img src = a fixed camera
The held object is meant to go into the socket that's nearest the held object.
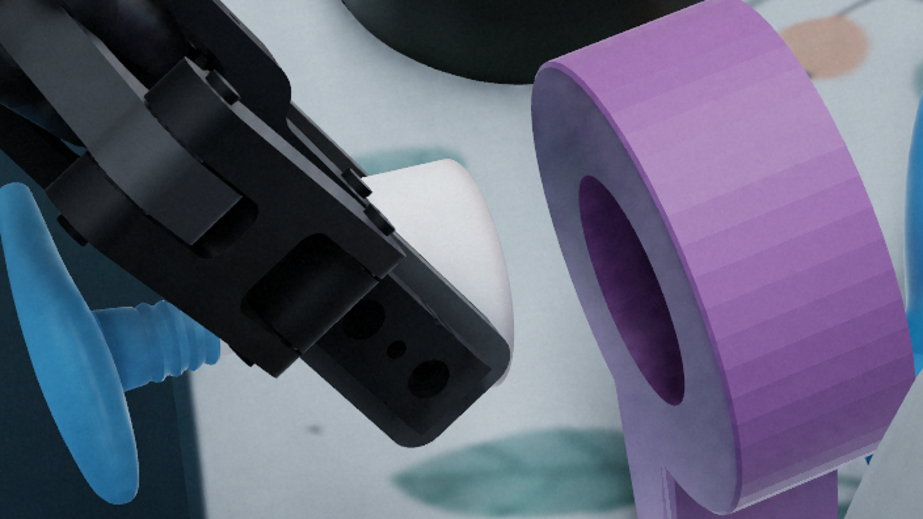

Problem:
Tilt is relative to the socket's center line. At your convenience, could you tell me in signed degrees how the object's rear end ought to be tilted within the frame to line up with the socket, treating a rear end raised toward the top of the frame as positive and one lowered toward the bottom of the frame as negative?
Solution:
-8.6°
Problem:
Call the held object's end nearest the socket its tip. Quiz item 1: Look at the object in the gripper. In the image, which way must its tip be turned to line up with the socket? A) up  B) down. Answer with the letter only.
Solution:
A
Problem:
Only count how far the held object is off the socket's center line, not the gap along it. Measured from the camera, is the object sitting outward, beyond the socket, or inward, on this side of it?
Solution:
Outward
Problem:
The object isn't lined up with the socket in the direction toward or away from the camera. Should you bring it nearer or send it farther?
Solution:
Nearer
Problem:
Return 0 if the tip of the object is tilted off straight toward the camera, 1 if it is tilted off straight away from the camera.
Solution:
1
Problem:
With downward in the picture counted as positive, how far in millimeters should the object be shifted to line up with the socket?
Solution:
+11 mm
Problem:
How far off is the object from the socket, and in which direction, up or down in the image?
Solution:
11 mm up
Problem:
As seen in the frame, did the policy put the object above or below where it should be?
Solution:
Above
